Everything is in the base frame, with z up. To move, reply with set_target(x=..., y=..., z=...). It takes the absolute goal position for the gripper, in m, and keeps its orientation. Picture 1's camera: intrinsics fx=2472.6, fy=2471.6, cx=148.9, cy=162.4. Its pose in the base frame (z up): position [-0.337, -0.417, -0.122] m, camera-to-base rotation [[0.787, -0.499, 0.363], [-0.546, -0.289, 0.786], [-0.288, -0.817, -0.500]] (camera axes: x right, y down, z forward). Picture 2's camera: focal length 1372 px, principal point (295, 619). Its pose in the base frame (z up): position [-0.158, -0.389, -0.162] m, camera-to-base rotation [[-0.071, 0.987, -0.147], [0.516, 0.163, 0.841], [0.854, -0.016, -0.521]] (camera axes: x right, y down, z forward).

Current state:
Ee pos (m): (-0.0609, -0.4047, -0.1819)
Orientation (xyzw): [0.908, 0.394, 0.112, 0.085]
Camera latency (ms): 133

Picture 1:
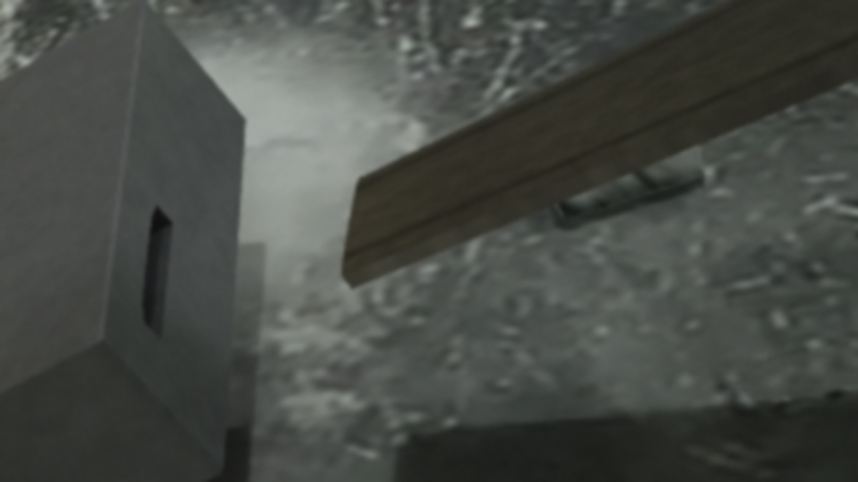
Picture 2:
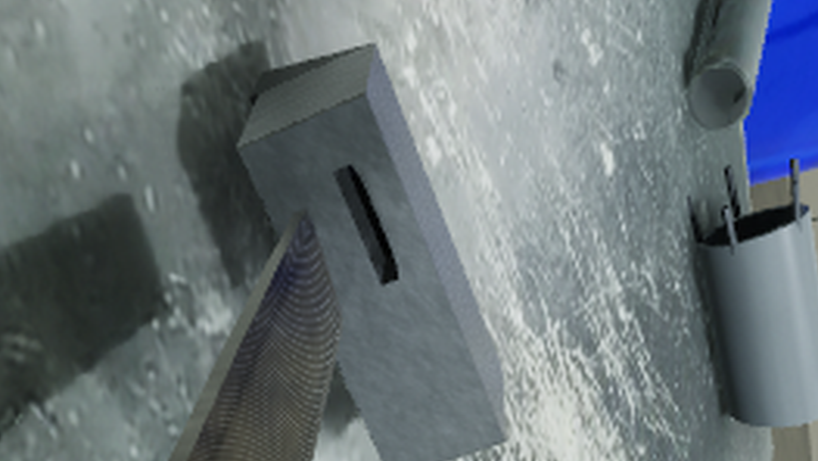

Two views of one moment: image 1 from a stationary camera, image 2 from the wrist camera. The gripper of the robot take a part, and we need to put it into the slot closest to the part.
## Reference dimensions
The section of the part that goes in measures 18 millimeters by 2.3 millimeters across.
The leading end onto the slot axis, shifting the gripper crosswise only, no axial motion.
set_target(x=-0.0598, y=-0.4012, z=-0.1774)
